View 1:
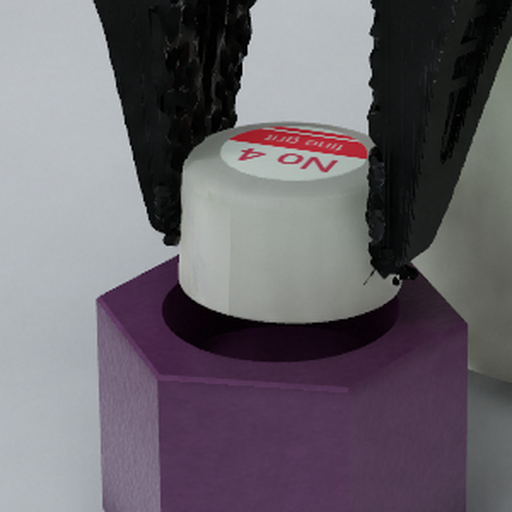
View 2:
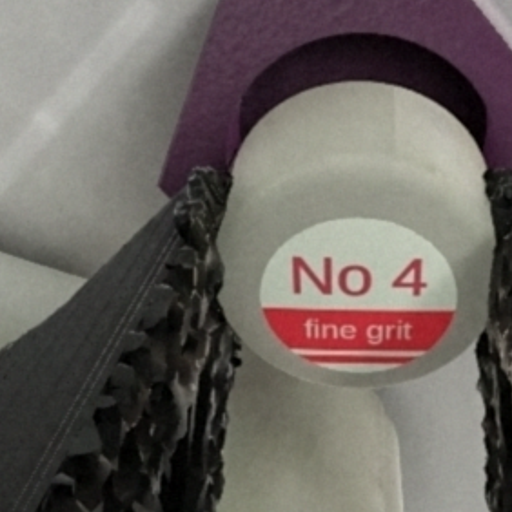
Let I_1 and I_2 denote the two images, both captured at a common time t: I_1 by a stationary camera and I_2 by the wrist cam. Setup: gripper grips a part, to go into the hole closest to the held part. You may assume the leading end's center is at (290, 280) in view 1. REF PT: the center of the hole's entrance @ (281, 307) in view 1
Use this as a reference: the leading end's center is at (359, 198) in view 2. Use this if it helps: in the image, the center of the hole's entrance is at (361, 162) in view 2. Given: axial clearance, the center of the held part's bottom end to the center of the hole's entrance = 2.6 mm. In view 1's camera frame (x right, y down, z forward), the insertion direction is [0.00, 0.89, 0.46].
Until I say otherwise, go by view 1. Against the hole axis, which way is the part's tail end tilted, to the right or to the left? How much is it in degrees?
1.4° right

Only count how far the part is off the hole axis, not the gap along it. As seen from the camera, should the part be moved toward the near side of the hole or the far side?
near

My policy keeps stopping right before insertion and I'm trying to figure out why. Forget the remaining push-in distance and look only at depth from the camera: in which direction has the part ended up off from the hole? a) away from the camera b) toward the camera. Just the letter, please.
a

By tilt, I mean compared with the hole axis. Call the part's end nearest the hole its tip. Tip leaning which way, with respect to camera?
Toward the camera.

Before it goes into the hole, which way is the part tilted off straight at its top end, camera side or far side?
Far side
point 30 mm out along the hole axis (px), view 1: (278, 105)
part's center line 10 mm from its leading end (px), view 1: (291, 212)
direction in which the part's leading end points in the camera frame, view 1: [-0.03, 0.92, 0.40]
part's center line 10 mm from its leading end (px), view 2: (358, 245)
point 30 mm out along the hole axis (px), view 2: (358, 304)
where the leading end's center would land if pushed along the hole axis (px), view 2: (360, 188)
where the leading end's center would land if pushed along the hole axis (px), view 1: (290, 297)

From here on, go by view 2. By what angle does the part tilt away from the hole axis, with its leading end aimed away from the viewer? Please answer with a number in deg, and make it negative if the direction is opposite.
-3.7
